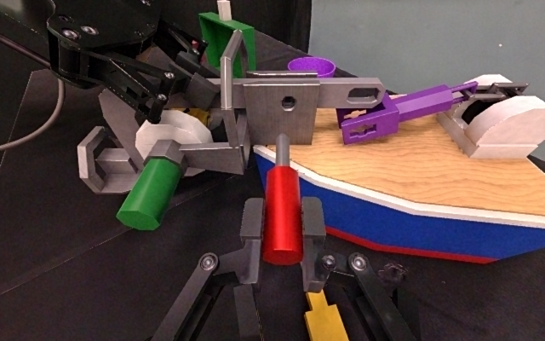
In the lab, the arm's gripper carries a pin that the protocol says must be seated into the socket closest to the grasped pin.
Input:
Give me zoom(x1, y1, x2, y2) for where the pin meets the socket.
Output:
zoom(220, 80, 320, 180)
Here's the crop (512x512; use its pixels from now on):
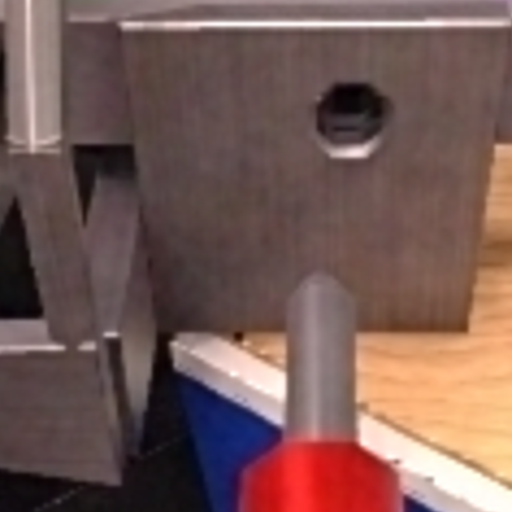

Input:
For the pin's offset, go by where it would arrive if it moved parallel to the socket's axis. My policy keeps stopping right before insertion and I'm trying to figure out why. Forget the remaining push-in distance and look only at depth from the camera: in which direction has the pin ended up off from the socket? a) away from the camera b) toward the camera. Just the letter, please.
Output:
a

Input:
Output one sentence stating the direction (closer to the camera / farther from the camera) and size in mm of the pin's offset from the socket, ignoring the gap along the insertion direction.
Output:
The pin is 7.2 mm farther from the camera.

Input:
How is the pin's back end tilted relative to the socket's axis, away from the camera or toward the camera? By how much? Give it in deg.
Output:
Away, 1°

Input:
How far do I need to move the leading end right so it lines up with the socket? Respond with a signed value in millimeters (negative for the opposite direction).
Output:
+4.4

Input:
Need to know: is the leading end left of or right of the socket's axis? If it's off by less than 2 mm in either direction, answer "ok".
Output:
Left

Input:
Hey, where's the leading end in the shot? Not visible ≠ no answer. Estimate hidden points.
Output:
[320, 285]

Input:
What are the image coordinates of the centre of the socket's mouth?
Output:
[351, 120]

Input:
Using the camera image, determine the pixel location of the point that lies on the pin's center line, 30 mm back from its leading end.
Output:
[320, 467]

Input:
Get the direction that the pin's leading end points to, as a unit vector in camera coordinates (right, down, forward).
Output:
[0.03, -0.74, 0.67]

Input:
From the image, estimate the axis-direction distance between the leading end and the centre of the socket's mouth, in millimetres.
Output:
26.1 mm

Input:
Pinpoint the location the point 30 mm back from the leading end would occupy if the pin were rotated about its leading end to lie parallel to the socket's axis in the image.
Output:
[320, 465]

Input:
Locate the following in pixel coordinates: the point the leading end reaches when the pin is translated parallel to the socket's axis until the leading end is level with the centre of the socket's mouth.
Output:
[320, 168]

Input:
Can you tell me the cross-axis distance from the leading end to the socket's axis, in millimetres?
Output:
8.4 mm
